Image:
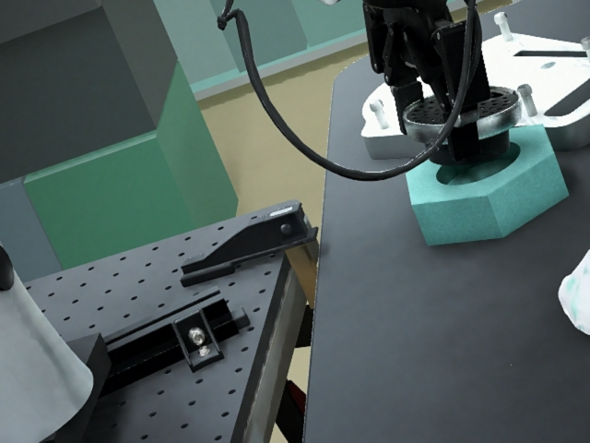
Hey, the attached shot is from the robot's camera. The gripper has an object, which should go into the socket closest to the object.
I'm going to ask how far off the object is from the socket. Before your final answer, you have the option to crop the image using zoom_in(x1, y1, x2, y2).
zoom_in(380, 60, 550, 230)
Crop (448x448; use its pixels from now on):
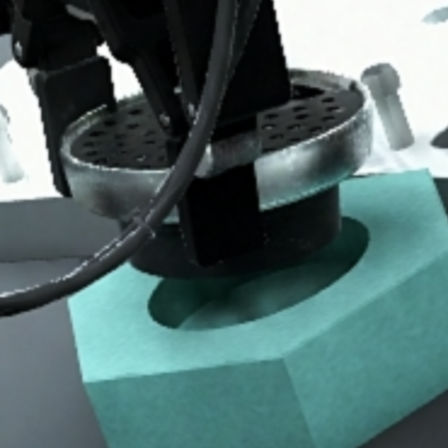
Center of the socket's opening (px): (257, 271)
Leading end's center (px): (234, 242)
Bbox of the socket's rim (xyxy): [147, 214, 369, 330]
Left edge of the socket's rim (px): (146, 313)
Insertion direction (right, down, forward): [0.36, 0.86, 0.37]
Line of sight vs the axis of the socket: 68°
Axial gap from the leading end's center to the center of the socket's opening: 0.84 cm
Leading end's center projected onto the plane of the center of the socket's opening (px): (243, 267)
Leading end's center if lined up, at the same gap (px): (248, 246)
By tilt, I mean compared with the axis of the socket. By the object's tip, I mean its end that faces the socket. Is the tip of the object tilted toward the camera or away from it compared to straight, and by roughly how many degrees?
Toward the camera, 4°
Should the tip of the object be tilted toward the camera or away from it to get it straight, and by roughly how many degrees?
Away from the camera, 4°
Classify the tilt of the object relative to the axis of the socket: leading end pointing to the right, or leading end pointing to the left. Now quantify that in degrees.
Left, 11°
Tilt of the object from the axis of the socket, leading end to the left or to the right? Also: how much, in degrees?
Left, 11°
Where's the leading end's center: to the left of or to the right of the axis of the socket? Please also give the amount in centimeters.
Left, 0.33 cm
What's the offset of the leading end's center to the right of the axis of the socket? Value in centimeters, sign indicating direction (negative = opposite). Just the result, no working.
-0.33
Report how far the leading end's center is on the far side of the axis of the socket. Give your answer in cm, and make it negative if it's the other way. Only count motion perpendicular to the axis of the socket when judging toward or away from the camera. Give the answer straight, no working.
0.68
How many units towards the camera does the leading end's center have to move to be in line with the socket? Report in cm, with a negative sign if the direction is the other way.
0.68
